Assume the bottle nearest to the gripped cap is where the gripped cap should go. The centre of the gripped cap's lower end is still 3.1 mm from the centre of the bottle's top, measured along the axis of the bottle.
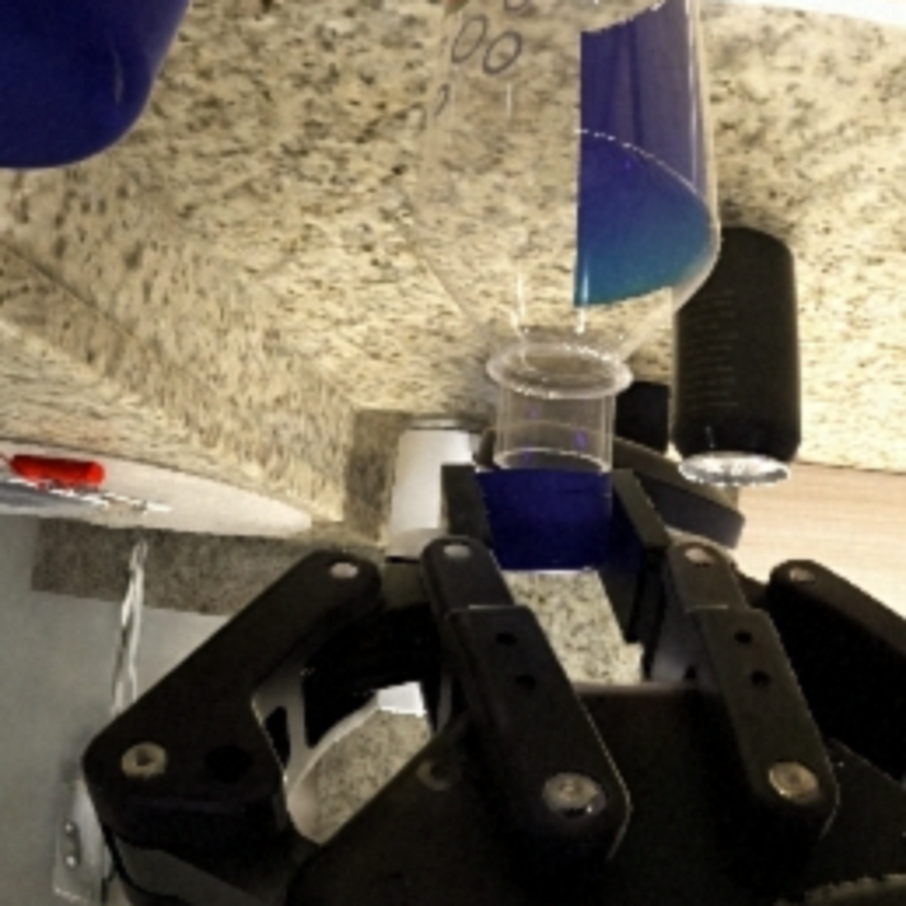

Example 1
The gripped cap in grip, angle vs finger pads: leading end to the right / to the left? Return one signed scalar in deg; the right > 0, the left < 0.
0
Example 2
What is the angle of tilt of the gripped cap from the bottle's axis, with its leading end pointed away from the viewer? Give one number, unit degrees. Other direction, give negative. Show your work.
If it were straight, the gripped cap would be seen about 77° from end-on
It's seen about 84° from end-on
Its tail end leans 84 - 77 = 7° away from the viewer, so its leading end points toward the viewer
Answer: -7
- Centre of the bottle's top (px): x=552, y=465
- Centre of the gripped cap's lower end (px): x=540, y=476
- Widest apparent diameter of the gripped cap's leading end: 141 px
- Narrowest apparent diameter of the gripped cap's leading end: 14 px
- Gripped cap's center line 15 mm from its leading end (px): x=539, y=547
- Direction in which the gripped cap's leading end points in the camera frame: [0.03, -1.00, 0.00]
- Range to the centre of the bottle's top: 16.7 cm
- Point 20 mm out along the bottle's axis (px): x=543, y=557
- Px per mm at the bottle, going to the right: 4.7
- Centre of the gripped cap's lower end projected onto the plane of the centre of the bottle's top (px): x=541, y=461
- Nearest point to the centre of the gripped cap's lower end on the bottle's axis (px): x=550, y=479
